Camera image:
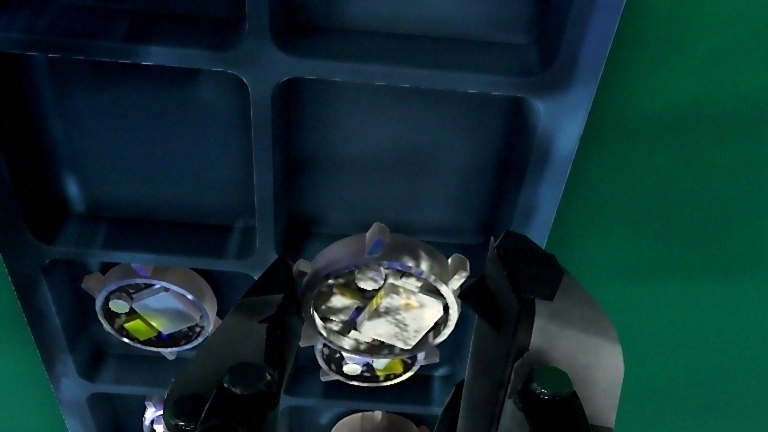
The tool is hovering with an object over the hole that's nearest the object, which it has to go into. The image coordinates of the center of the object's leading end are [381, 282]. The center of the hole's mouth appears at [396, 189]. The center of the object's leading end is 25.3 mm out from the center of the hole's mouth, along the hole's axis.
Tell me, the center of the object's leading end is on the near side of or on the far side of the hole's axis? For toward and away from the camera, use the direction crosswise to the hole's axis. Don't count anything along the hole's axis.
far side
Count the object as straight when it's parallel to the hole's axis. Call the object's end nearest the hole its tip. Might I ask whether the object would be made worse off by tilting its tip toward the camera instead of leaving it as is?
Yes
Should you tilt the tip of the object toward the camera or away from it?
away
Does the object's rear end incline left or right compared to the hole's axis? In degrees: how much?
0.4° left
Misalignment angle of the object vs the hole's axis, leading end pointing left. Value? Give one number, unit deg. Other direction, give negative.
-0.4
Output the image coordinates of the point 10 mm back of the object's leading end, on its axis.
[380, 315]
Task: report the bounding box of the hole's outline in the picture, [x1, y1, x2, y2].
[272, 75, 545, 279]
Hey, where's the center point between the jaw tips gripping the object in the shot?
[381, 293]
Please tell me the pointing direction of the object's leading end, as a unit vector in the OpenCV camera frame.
[0.03, -0.69, 0.73]
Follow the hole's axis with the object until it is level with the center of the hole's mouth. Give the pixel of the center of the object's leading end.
[383, 212]
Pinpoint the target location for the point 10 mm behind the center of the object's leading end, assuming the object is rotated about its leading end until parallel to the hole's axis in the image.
[380, 314]
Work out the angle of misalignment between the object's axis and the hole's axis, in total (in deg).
1.6
